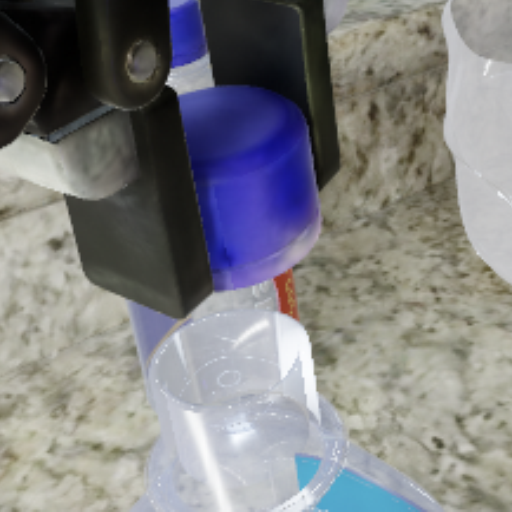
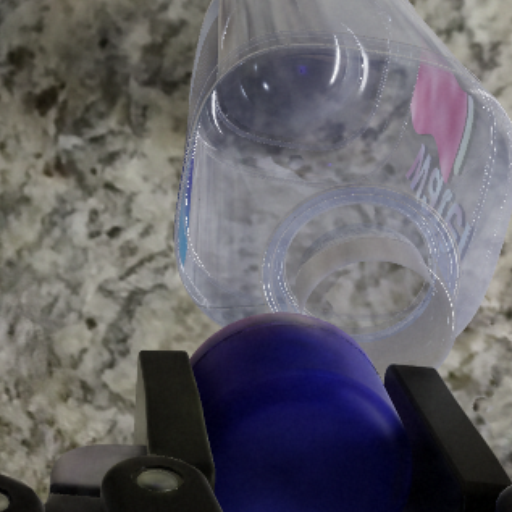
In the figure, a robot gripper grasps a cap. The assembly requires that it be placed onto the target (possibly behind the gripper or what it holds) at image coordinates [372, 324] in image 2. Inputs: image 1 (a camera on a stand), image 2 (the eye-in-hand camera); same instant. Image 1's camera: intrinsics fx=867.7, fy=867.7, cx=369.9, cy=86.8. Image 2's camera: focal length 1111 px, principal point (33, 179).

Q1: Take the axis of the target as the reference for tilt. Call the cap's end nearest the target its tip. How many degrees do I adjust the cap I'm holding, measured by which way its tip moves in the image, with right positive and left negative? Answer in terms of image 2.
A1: 6°

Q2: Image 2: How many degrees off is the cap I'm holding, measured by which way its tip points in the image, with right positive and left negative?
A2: -6°

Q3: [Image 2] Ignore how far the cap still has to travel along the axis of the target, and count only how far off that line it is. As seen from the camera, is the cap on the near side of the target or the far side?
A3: far

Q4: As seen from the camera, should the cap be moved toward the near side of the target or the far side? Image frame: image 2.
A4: near

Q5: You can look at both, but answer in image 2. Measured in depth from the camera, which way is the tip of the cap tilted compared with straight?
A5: Away from the camera

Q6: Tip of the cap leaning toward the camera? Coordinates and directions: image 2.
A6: No

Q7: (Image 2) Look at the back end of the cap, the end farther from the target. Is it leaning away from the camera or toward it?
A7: Toward it

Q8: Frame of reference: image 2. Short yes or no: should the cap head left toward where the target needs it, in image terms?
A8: No

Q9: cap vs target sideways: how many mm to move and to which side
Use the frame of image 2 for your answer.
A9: 16 mm, right

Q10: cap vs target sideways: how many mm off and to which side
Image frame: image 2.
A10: 16 mm, left
